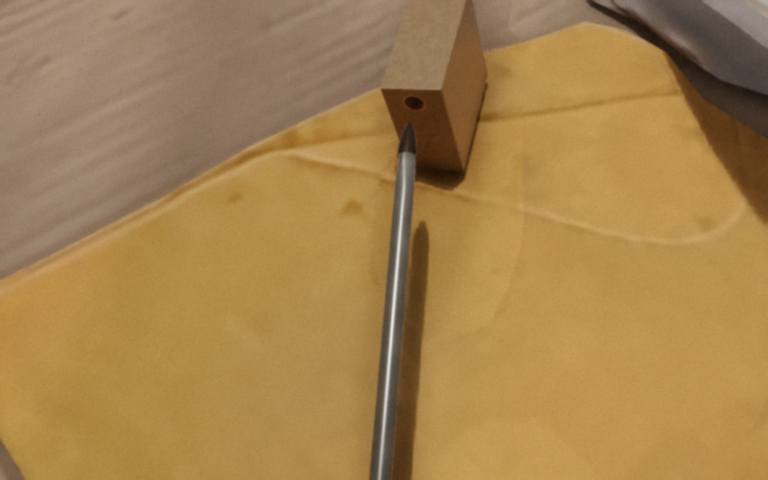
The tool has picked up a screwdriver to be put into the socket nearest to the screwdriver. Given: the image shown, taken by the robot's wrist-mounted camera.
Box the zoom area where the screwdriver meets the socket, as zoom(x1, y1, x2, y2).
zoom(320, 50, 500, 230)
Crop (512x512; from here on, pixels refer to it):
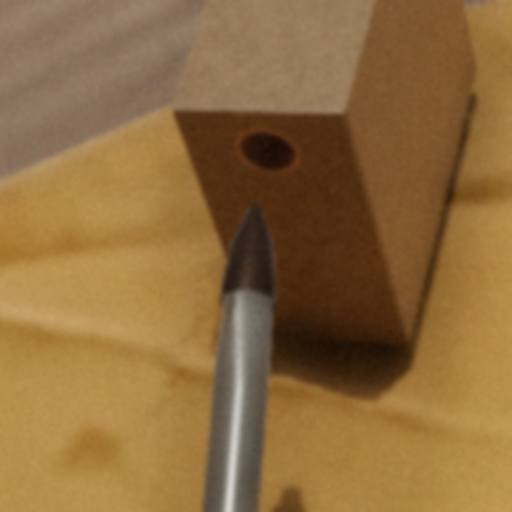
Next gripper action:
Tilt the screwdriver's tail end 10 degrees left and 4 degrees to the near side, pivoting on its leading end. Move the screwdriver 7.0 mm to the far side. Then slide it straight in.
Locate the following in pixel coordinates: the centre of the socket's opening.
(267, 151)
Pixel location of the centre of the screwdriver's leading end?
(255, 209)
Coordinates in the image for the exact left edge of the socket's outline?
(239, 142)
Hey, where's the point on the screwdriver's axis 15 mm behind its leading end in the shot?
(243, 351)
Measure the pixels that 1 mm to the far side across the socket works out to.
6.4
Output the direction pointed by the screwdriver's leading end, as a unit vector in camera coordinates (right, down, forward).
[0.08, -0.91, 0.40]
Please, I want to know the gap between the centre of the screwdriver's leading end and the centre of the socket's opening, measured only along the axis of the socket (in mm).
12.2
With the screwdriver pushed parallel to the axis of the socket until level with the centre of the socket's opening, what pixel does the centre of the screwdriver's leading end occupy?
(285, 109)
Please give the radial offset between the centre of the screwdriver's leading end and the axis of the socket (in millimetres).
7.0
